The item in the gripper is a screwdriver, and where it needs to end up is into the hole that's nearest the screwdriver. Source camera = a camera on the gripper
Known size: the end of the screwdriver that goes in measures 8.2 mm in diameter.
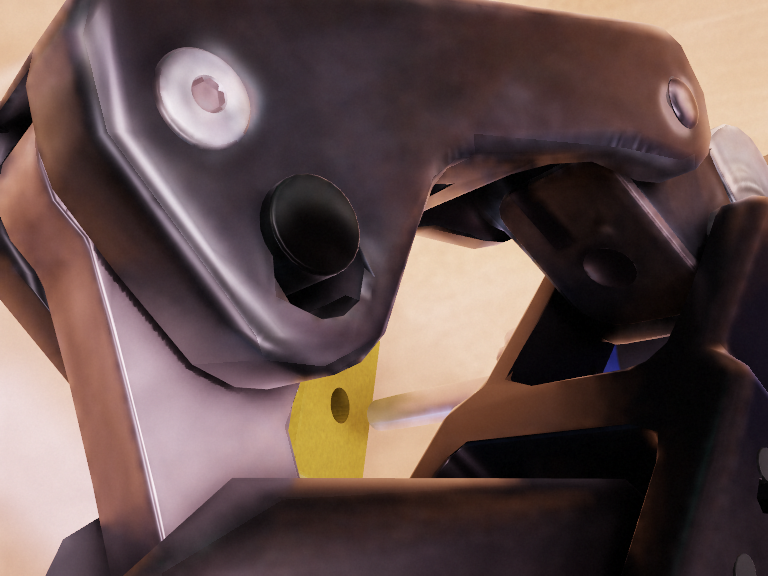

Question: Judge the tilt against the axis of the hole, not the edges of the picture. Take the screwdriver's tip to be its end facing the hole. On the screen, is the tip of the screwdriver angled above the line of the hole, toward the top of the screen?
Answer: No
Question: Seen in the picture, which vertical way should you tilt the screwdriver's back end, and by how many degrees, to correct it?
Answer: Down, 4°
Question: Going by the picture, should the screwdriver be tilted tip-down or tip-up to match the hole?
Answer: tip-up
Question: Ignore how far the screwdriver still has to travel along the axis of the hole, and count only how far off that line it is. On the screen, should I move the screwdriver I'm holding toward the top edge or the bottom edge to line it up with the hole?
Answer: top
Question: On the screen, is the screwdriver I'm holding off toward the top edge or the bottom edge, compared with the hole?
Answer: bottom
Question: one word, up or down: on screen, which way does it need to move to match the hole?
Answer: up
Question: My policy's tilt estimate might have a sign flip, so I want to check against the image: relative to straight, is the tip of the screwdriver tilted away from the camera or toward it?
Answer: The tip is tilted away from the camera.
